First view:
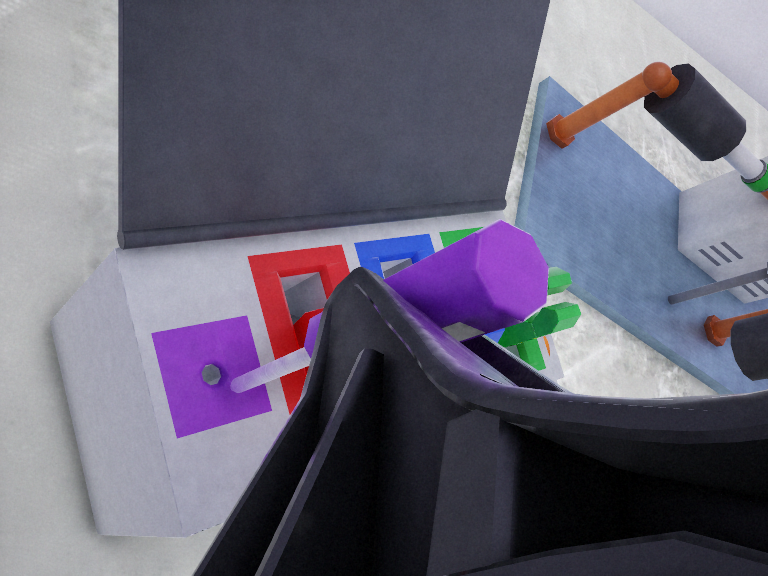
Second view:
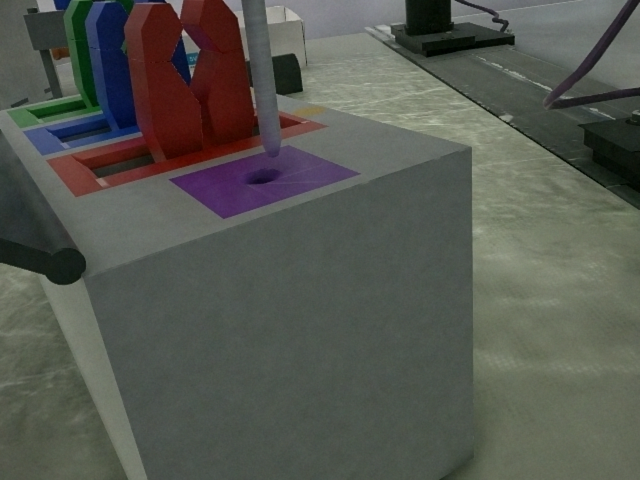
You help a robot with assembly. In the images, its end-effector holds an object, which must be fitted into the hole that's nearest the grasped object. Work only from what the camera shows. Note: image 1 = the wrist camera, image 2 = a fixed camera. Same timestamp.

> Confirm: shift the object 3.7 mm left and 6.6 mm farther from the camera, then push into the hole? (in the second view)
Not yet. That move goes the wrong way. Swing the object's tail end 3° farther from the camera, pivoting on its leading end. Shift the object 3.7 mm left and 6.6 mm closer to the camera. Then slide it straight in.
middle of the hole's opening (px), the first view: [213, 373]
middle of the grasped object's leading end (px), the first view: [233, 387]
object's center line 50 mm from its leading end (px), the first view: [300, 359]
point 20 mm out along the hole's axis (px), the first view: [239, 362]
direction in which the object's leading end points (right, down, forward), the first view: [-0.53, 0.27, 0.80]
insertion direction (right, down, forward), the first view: [-0.58, 0.27, 0.77]
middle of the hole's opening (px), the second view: [260, 176]
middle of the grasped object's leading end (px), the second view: [273, 156]
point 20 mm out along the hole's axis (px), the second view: [247, 91]
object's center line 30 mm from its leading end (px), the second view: [256, 27]
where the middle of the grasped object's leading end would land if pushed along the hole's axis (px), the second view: [274, 165]
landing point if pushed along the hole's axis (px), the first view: [230, 388]

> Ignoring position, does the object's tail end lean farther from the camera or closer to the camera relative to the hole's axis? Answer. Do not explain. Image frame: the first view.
closer

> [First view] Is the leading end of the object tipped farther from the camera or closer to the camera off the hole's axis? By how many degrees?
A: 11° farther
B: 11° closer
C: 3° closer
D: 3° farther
D

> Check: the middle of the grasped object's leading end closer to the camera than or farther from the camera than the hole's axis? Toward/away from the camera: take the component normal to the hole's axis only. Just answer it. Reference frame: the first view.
farther

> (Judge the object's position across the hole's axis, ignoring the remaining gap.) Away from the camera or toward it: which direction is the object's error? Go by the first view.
Away from the camera.
